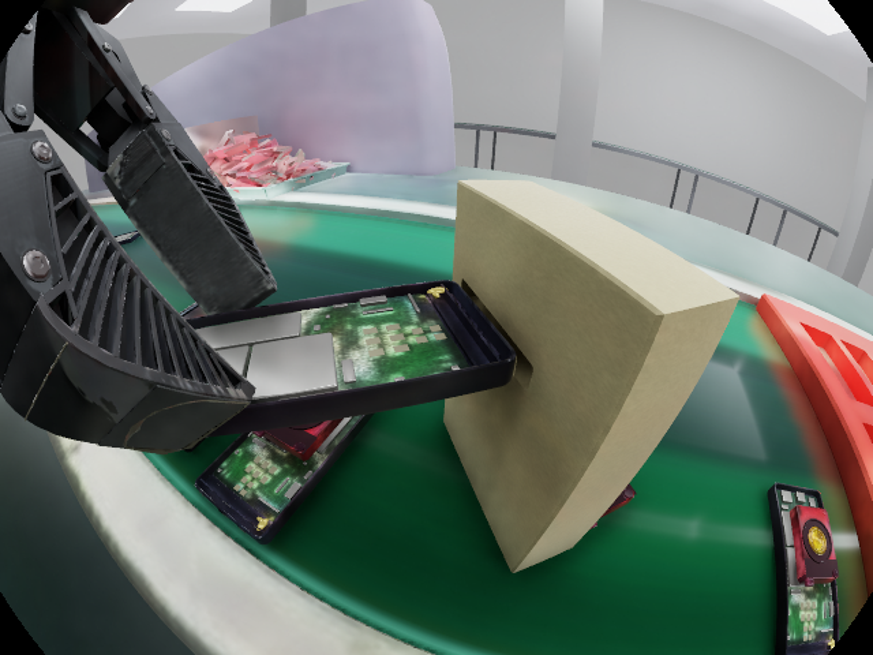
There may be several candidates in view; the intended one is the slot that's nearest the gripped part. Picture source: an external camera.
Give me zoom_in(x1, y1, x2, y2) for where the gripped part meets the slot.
zoom_in(50, 160, 540, 650)
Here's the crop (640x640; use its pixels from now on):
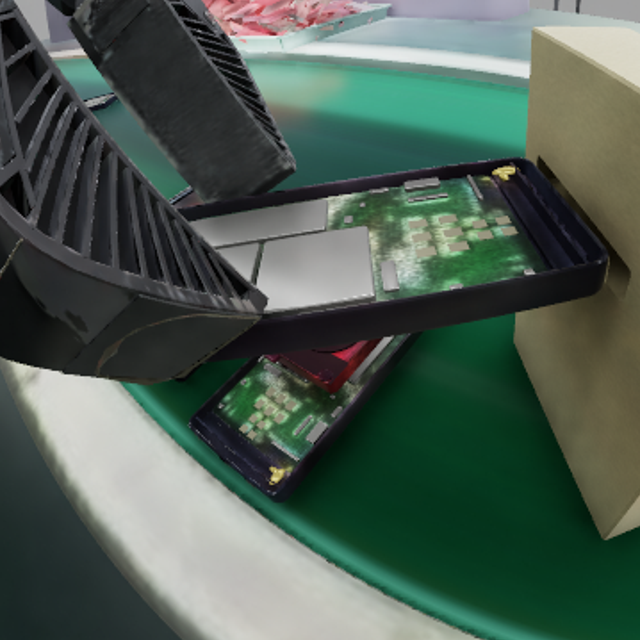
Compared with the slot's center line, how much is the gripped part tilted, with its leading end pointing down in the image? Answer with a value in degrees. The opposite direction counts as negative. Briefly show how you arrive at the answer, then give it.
Leading end at (563, 213)
50 mm back along its center line: (344, 249)
If it were straight, that would be at (343, 248)
The difference has a component of 1.1 px down in the image
At about 4.73 px/mm, that's 1.1 / 4.73 = 0.2 mm
Its tail end leans asin(0.2 / 50) = 0° that way
So: 0
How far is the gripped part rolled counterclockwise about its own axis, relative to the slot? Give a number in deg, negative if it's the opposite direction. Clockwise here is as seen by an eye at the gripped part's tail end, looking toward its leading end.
3
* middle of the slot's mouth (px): (574, 218)
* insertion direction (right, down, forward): [0.95, -0.15, 0.26]
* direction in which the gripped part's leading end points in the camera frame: [0.95, -0.15, 0.26]
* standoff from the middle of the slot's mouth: 3.3 mm
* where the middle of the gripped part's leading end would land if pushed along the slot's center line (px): (576, 211)
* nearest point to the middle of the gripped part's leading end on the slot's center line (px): (562, 220)
